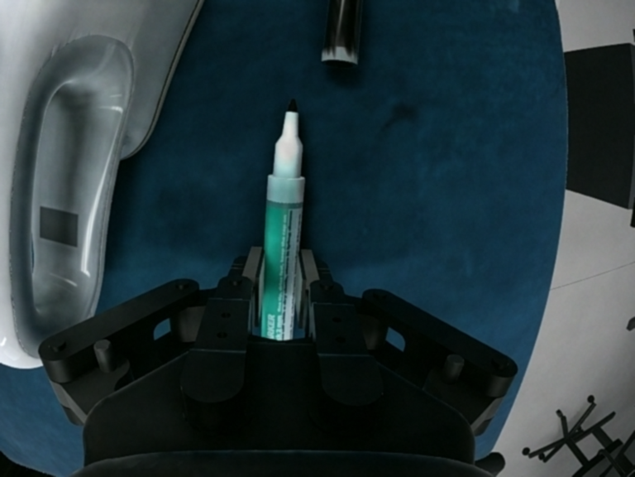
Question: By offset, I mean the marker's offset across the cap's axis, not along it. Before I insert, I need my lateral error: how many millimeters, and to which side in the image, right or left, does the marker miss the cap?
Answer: 18 mm, left
